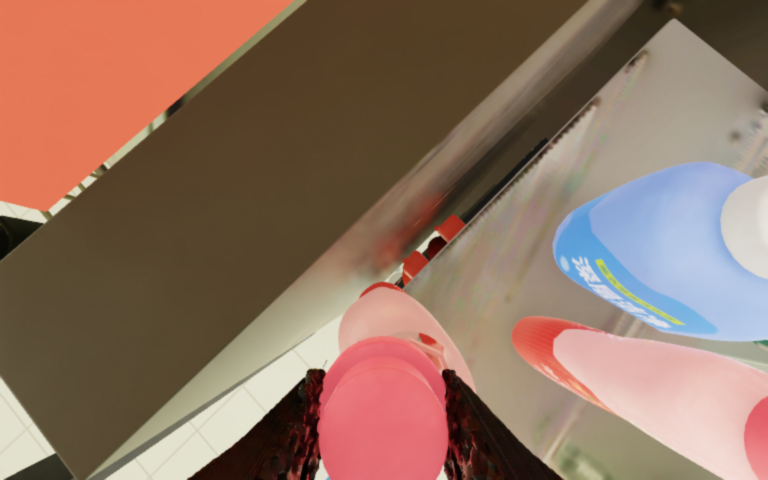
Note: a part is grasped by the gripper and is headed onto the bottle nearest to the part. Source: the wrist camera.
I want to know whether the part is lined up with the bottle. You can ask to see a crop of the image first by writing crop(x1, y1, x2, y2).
crop(230, 250, 460, 480)
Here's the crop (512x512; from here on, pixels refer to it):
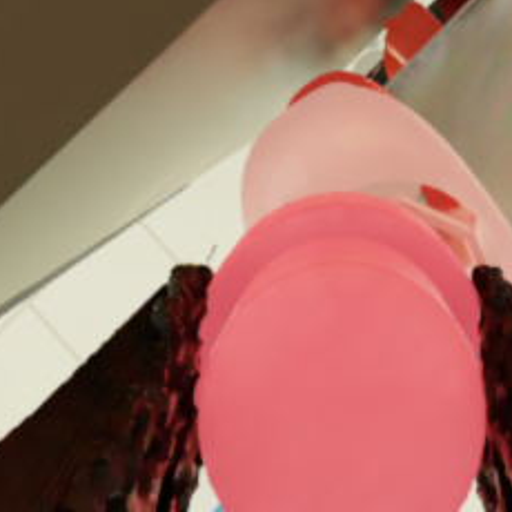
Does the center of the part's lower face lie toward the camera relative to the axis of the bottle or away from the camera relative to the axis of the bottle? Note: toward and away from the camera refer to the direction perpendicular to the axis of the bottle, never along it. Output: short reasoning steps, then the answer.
Leading end at [341, 334], bottle at [401, 308]
Gap along the axis ≈ 11.9 mm
Pushed straight on, it lands at [342, 306]
Its miss has a component of 8.4 px toward the camera
Scale that way ≈ 7.12 px/mm
Offset = 8.4 / 7.12 = 1.2 mm
Final answer: Toward
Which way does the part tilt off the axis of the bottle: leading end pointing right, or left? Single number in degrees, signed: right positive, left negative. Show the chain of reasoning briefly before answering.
Leading end at [341, 334]
20 mm back along its center line: [341, 390]
If it were straight, that would be at [339, 402]
The difference has a component of 3.9 px right
At about 9.59 px/mm, that's 3.9 / 9.59 = 0.4 mm
Its tail end leans asin(0.4 / 20) = 1° that way, so its leading end points left
Final answer: -1
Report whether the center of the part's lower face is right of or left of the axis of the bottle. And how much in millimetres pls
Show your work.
Leading end at [341, 334], bottle at [401, 308]
Gap along the axis ≈ 11.9 mm
Pushed straight on, it lands at [342, 306]
Its miss has a component of 58.6 px left
Scale that way ≈ 6.76 px/mm
Offset = 58.6 / 6.76 = 8.7 mm
Final answer: 8.7 mm left
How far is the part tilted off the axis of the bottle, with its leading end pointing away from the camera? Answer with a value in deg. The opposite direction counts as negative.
+3
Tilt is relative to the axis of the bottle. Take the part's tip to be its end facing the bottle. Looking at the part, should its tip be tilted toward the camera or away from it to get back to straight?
toward
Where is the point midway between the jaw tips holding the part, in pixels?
[342, 307]
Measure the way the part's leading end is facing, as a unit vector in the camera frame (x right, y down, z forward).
[-0.01, 0.20, 0.98]
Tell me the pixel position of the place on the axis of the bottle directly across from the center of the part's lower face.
[407, 337]
